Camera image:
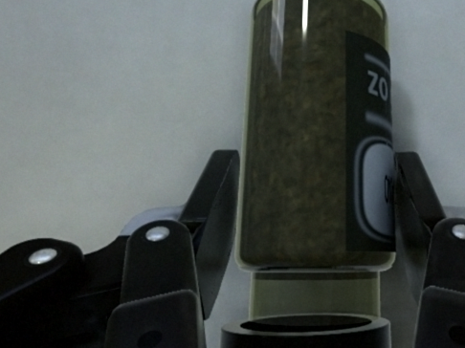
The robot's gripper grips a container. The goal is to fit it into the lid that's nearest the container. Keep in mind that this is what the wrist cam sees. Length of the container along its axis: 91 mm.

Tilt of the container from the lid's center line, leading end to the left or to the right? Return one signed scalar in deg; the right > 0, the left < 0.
-1
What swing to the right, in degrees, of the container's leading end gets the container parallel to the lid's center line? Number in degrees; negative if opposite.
1
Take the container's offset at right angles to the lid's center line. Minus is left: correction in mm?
-2 mm
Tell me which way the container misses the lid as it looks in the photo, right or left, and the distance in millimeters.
Right, 2 millimeters
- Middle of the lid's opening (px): (306, 322)
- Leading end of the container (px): (315, 317)
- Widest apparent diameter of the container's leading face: 131 px
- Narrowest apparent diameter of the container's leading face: 16 px
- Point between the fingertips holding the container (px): (317, 175)
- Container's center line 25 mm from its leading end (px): (316, 221)
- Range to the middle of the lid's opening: 12.7 cm
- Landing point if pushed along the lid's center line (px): (315, 322)
